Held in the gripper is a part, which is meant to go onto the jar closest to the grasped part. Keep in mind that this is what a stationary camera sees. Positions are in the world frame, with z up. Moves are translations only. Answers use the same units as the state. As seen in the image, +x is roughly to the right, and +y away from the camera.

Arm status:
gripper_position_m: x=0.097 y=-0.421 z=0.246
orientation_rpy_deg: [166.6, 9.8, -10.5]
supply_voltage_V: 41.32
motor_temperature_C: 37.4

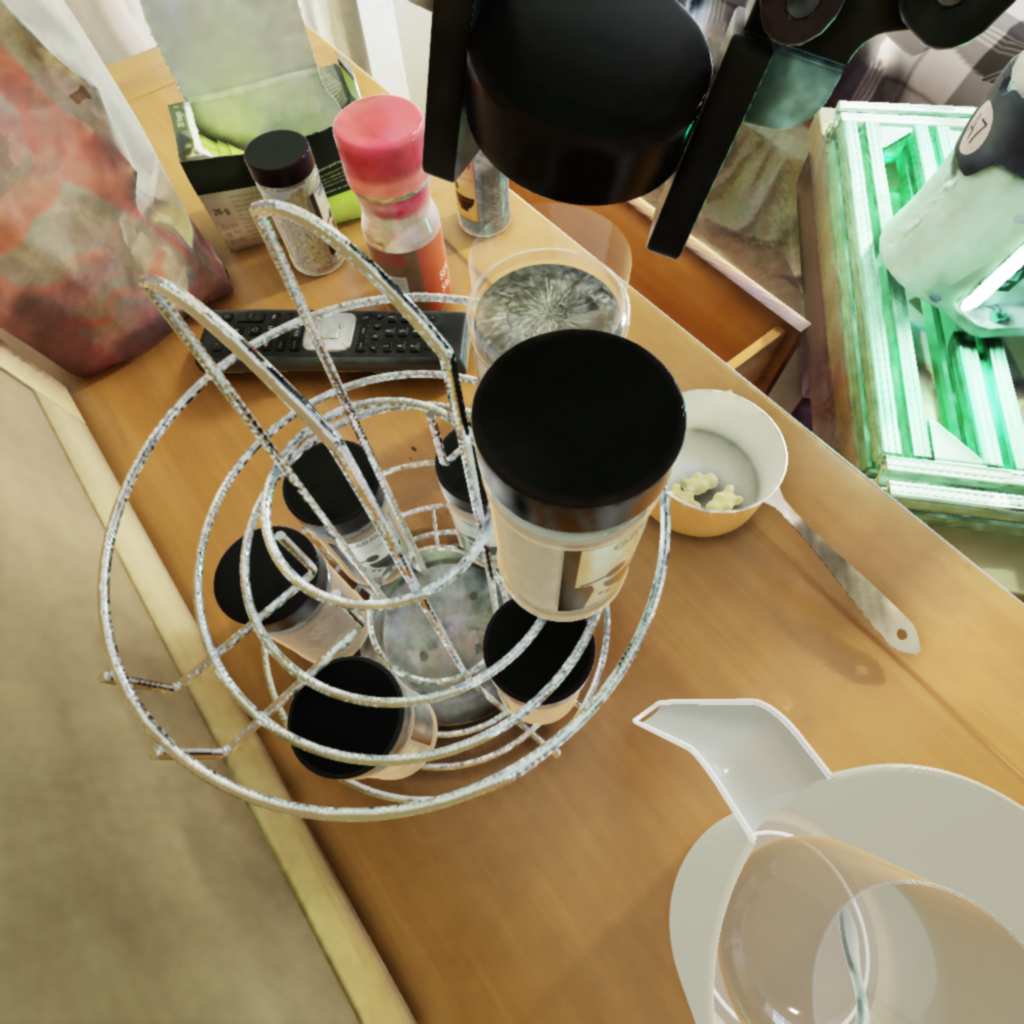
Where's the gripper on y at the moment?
-0.421
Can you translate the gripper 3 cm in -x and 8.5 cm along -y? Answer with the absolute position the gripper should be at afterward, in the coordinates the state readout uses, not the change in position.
x=0.067 y=-0.506 z=0.246
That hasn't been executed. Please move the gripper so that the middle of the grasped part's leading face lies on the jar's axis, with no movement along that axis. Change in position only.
x=-0.005 y=-0.005 z=0.000
